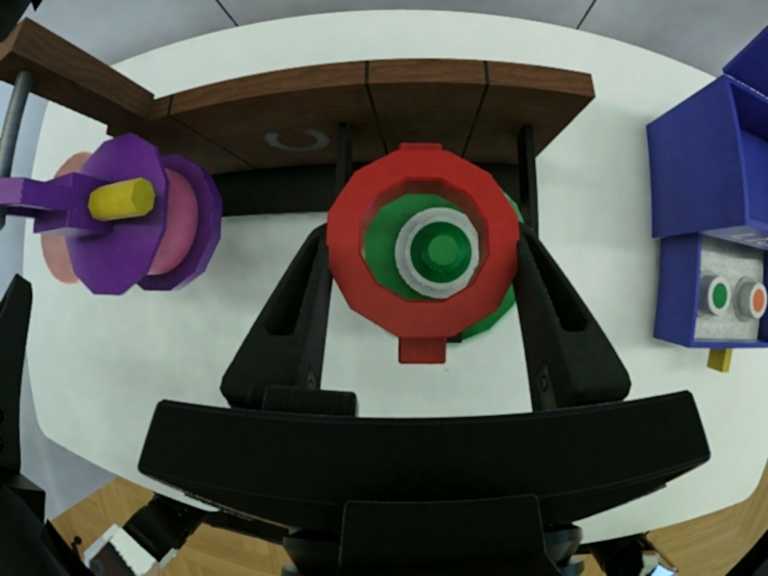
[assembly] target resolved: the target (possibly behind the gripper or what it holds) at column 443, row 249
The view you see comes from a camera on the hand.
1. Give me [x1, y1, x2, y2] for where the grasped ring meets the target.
[190, 40, 560, 410]
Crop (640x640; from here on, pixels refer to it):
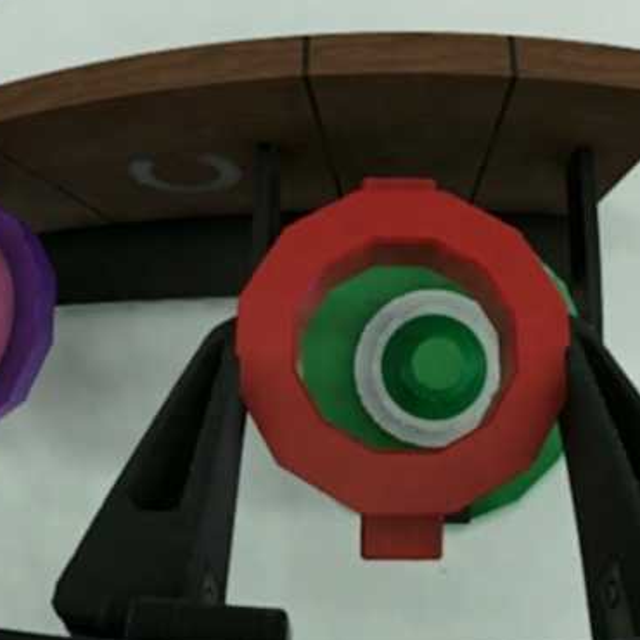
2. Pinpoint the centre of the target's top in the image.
(438, 363)
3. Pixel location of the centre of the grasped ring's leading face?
(401, 359)
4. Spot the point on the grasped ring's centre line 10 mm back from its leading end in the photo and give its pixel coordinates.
(404, 346)
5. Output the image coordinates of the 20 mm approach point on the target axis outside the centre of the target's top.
(444, 357)
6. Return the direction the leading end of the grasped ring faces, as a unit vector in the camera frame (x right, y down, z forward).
[0.04, 0.13, 0.99]
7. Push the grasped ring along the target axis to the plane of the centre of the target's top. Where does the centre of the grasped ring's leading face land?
(400, 370)
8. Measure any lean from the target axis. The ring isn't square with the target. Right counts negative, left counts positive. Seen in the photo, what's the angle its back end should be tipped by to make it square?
3°
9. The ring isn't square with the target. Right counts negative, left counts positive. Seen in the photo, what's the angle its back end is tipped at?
-3°
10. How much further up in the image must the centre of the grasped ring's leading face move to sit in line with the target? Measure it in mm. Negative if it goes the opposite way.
1.9
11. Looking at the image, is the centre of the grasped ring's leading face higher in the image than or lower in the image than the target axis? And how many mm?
lower, 1.9 mm
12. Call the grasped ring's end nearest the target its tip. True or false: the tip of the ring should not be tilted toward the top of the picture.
False
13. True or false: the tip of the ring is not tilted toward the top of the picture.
True
